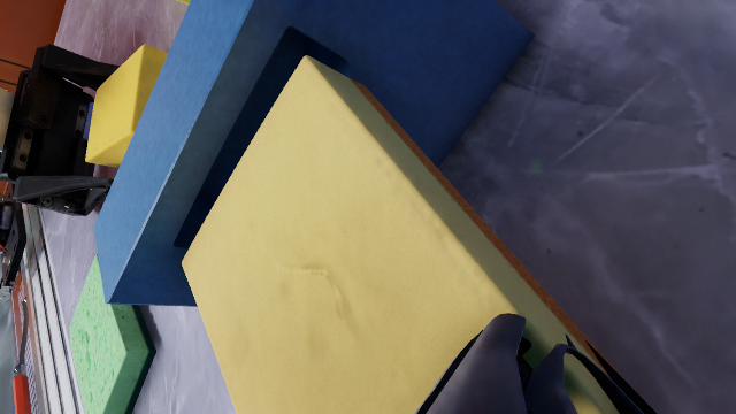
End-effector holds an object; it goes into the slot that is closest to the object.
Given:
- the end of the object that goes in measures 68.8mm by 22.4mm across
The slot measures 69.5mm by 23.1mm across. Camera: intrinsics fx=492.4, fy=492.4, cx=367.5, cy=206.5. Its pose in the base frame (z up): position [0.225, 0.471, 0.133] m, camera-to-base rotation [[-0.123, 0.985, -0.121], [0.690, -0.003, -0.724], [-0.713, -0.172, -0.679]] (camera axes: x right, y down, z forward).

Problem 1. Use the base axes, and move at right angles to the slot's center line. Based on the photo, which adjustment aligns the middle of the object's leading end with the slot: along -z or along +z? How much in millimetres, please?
+z, 1.3 mm

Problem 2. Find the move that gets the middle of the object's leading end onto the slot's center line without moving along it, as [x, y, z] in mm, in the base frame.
[-1.3, 1.1, 1.3]

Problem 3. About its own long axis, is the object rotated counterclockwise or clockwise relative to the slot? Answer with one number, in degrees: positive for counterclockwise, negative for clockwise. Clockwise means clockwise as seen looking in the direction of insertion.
0

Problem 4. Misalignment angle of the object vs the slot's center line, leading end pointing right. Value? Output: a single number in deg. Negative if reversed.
0

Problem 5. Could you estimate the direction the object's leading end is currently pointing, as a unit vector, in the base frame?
[-0.67, -0.74, 0.07]

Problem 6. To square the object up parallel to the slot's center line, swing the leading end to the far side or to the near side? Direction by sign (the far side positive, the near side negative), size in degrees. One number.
5

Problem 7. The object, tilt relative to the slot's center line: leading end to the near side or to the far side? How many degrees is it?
near side, 5°

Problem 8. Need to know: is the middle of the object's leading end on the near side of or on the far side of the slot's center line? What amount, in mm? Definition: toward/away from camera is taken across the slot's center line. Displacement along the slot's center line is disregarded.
far side, 2.1 mm

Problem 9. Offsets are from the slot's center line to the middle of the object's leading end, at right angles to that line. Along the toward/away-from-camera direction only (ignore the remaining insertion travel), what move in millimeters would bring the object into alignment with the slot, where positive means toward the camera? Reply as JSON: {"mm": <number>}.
{"mm": 2.1}

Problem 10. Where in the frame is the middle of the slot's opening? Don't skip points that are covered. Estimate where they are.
(261, 157)

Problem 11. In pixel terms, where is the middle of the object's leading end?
(269, 175)

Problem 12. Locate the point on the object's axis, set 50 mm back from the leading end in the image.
(355, 327)

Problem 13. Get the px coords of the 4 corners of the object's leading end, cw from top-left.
(299, 50), (368, 81), (246, 264), (177, 261)

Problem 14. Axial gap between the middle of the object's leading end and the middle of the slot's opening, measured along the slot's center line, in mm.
5.6 mm

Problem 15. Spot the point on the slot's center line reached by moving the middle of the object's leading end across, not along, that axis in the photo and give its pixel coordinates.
(267, 168)

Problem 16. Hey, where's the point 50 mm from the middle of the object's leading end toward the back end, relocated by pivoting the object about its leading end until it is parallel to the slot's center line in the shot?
(350, 319)

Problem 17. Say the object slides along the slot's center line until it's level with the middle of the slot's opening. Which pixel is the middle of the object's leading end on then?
(262, 163)
